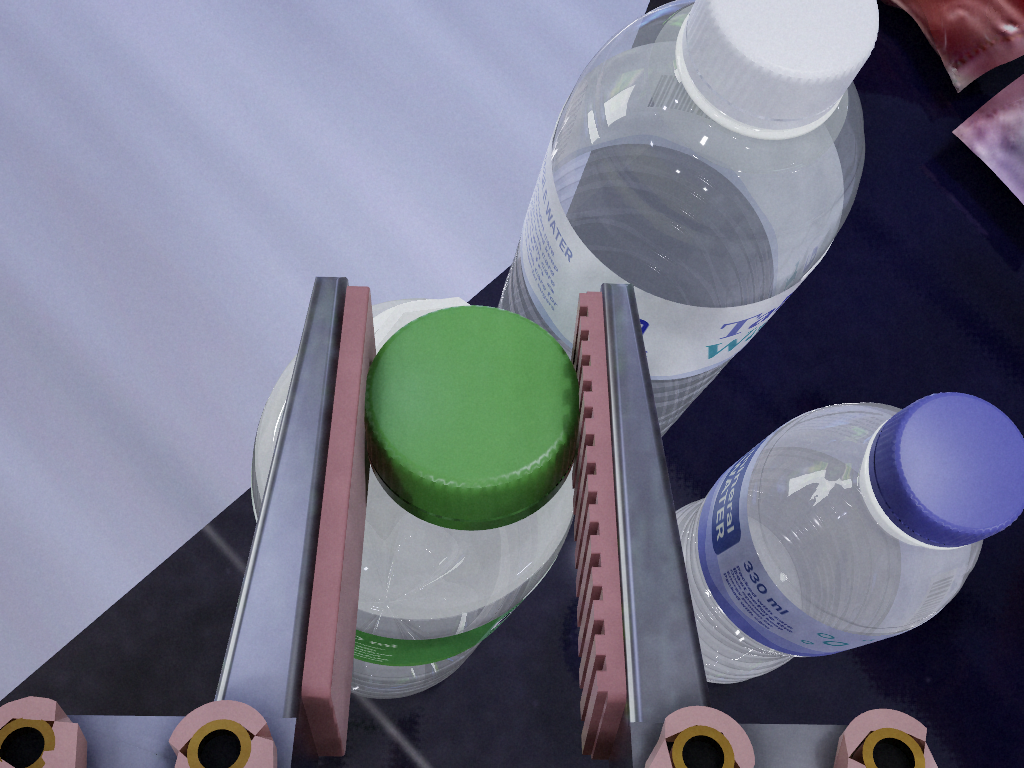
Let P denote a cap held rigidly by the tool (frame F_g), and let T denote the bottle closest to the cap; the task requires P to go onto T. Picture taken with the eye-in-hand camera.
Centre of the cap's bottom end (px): (471, 434)
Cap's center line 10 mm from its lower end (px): (472, 396)
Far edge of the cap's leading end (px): (498, 350)
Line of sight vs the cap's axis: 30 degrees
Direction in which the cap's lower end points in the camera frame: [-0.03, 0.53, 0.85]
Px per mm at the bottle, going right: 6.8
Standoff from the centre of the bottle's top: 9 mm
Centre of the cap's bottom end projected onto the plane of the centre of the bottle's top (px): (465, 451)
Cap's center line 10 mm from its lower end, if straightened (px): (480, 412)
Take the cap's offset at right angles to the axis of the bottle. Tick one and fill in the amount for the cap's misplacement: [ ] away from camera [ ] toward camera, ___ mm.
Toward camera, 11 mm
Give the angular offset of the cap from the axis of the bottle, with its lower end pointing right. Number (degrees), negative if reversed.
9
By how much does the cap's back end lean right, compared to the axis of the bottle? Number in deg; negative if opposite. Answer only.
-9
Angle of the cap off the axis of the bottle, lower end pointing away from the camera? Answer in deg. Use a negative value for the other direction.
-11
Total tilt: 14 degrees
